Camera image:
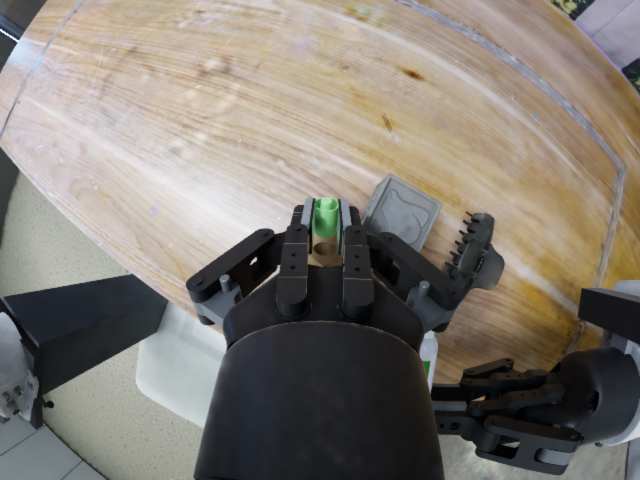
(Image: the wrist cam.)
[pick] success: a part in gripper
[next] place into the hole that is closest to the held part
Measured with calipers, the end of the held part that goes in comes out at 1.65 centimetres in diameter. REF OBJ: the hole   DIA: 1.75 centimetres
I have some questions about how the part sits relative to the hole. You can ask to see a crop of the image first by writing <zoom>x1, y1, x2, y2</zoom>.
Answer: <zoom>270, 160, 380, 270</zoom>
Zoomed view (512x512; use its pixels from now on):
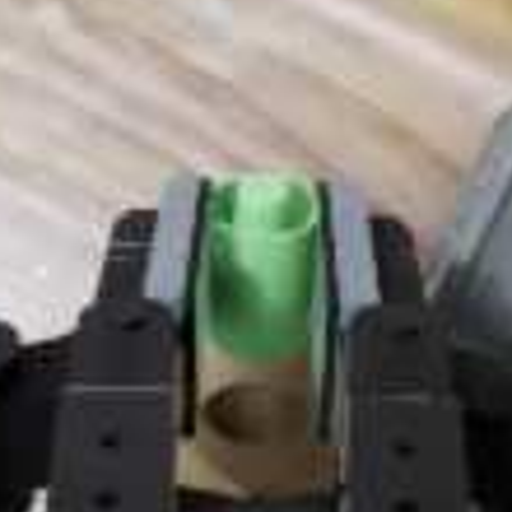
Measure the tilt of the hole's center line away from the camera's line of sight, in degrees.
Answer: 54°
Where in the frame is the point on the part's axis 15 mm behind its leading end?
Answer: (261, 254)
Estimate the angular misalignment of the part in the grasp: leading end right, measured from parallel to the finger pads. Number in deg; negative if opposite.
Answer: 0
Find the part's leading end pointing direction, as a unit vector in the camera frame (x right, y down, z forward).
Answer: [-0.02, 0.75, 0.67]
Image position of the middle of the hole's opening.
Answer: (254, 412)
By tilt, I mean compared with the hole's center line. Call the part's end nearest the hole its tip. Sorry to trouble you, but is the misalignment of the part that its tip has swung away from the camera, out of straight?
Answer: Yes
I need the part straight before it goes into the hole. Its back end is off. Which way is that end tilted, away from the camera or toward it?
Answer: Toward the camera.
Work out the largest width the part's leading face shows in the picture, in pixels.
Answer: 100 px
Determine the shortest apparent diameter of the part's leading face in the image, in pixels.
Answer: 64 px
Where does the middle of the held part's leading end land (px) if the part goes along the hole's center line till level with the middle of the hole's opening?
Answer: (253, 418)
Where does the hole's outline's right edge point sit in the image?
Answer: (307, 415)
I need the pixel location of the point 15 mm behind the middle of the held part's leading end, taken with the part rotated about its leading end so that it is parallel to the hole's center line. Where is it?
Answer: (262, 247)
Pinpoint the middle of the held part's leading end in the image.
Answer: (257, 331)
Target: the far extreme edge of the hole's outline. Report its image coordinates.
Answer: (256, 382)
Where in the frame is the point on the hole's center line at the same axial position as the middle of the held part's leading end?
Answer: (259, 325)
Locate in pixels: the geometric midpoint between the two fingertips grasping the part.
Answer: (261, 257)
